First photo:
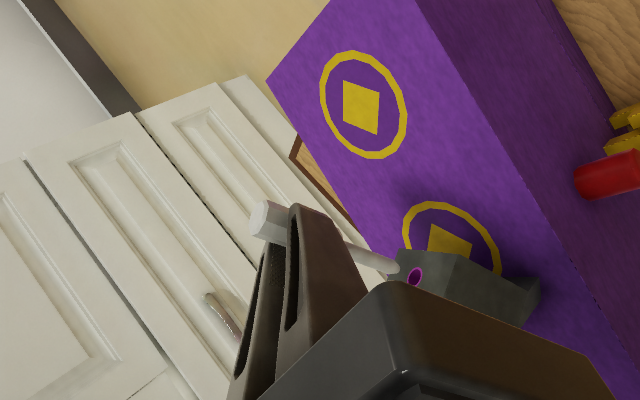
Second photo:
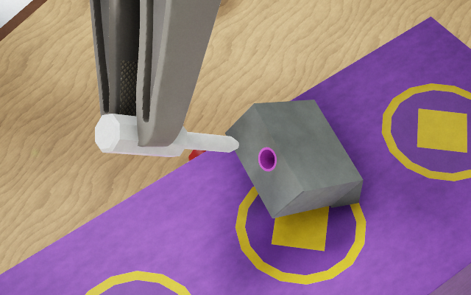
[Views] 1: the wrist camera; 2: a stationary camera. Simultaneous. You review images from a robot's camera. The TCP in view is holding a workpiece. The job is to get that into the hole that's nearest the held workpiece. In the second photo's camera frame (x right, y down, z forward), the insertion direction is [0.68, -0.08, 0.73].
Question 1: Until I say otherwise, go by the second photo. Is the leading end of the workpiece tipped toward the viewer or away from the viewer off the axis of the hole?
away
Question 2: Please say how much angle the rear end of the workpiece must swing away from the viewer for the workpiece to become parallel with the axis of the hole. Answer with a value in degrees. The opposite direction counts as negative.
2.1
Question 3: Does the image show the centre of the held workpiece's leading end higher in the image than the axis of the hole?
yes
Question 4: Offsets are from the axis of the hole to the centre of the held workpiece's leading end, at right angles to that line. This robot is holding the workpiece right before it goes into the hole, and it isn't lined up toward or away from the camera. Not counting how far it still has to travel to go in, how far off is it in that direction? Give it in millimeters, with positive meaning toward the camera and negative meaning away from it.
-2.4 mm
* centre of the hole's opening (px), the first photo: (414, 277)
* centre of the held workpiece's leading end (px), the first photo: (397, 269)
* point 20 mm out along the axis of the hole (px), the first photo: (376, 259)
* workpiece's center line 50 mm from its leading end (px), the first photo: (289, 228)
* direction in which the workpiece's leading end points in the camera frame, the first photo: [0.82, 0.35, 0.46]
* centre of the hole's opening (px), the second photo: (267, 159)
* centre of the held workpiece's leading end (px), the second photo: (236, 145)
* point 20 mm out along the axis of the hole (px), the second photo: (232, 164)
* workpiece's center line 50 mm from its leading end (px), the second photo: (135, 135)
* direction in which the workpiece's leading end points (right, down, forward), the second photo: [0.66, 0.06, 0.75]
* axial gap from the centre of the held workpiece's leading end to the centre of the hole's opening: 13.8 mm
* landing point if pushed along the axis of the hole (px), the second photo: (260, 142)
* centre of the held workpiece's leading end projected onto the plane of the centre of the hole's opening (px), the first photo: (424, 282)
